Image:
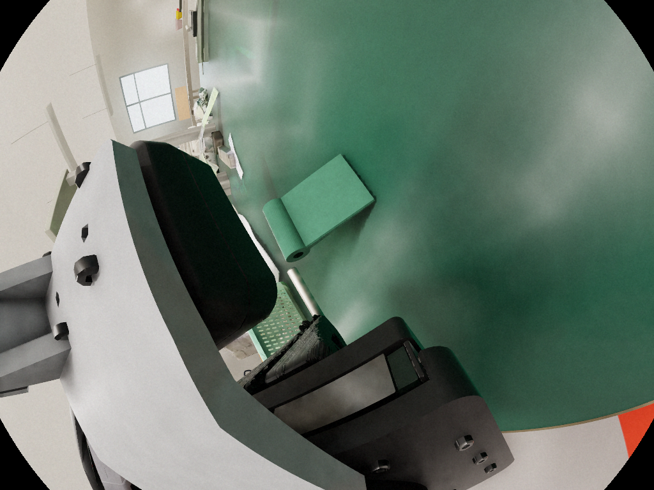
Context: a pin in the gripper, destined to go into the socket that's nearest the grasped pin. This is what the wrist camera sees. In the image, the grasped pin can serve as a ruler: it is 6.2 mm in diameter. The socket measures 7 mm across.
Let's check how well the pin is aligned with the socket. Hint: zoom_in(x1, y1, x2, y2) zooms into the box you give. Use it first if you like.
zoom_in(240, 230, 340, 330)
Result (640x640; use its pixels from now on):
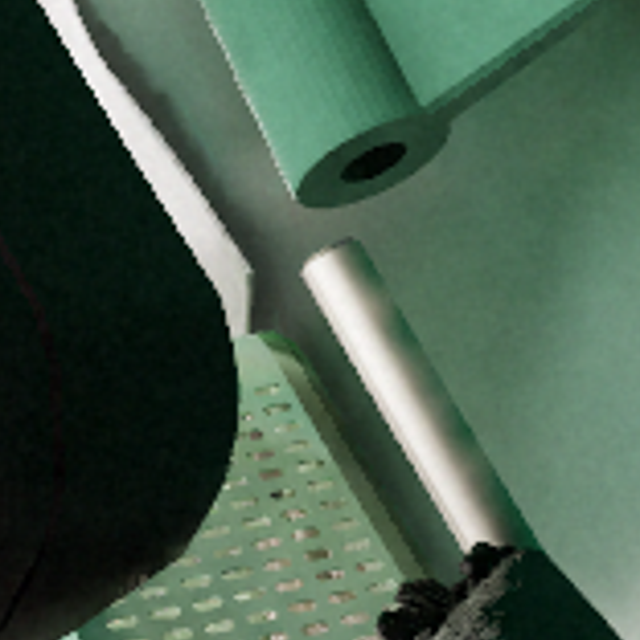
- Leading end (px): (327, 251)
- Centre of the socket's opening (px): (373, 162)
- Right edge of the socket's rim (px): (407, 146)
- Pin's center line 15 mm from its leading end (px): (409, 392)
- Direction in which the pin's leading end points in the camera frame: [-0.51, -0.84, 0.16]
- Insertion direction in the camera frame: [-0.46, -0.81, 0.35]
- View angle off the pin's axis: 81 degrees
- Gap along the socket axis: 6.3 mm
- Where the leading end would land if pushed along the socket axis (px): (299, 194)

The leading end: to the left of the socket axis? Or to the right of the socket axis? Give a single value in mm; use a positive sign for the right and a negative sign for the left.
-7.6

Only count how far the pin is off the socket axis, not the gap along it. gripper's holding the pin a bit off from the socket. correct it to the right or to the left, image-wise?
to the right

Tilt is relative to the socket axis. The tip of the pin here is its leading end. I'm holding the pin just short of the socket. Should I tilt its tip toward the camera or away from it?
Away from the camera.

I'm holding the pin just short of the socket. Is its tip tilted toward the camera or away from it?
Toward the camera.
